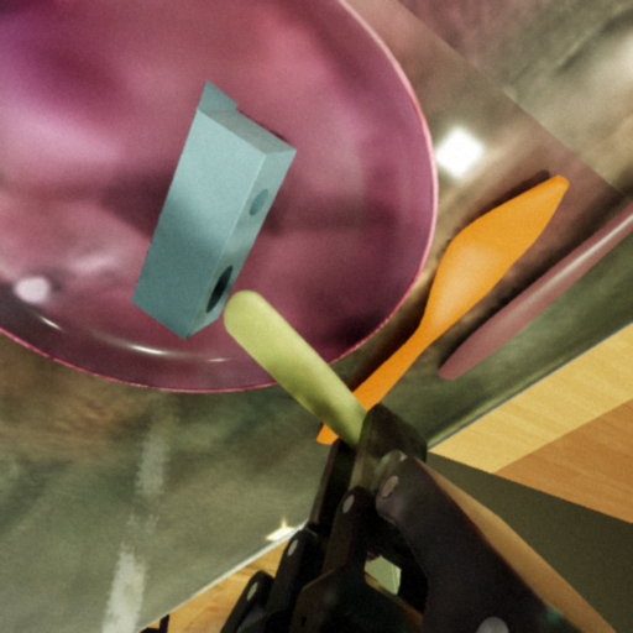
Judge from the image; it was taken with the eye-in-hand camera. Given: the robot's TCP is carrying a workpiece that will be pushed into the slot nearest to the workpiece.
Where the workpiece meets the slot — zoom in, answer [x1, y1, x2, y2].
[100, 190, 400, 490]
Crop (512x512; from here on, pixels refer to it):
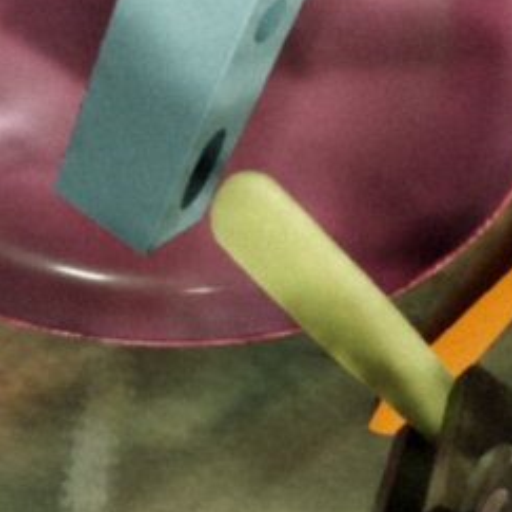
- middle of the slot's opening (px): (203, 170)
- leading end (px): (220, 186)
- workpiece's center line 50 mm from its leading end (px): (390, 361)
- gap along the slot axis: 4.5 mm
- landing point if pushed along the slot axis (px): (203, 174)
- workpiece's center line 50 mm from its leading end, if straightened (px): (418, 327)
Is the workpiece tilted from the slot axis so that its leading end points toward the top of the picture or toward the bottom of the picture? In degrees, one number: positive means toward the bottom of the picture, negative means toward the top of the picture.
-10
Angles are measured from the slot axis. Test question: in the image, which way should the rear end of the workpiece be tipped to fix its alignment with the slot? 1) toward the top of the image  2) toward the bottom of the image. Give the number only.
1
